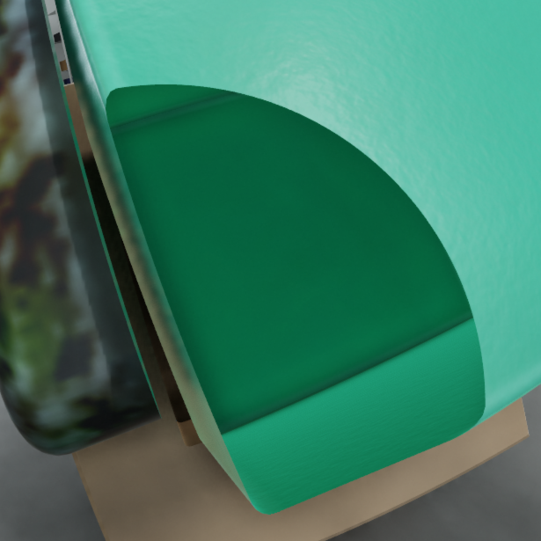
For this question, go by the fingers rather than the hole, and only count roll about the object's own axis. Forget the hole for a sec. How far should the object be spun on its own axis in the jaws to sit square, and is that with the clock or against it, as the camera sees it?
2 degrees with the clock

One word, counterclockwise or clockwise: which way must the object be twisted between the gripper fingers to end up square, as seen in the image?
clockwise

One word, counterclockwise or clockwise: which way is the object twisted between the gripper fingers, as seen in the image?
counterclockwise

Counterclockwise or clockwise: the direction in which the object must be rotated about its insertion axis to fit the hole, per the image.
clockwise

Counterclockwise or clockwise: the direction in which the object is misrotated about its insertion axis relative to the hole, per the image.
counterclockwise

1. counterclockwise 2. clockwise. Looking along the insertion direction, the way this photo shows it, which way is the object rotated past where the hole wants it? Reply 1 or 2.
1

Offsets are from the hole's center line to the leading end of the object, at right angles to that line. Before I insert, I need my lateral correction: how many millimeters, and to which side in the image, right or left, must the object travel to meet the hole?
1 mm, right

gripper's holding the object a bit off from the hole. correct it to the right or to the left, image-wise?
to the right

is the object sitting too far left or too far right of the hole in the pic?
too far left

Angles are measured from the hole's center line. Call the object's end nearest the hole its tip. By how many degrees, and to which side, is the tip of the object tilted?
2° to the right

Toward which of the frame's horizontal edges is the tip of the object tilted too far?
Toward the bottom edge

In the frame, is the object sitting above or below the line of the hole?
Above

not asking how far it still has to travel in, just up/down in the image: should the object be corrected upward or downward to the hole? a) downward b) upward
a
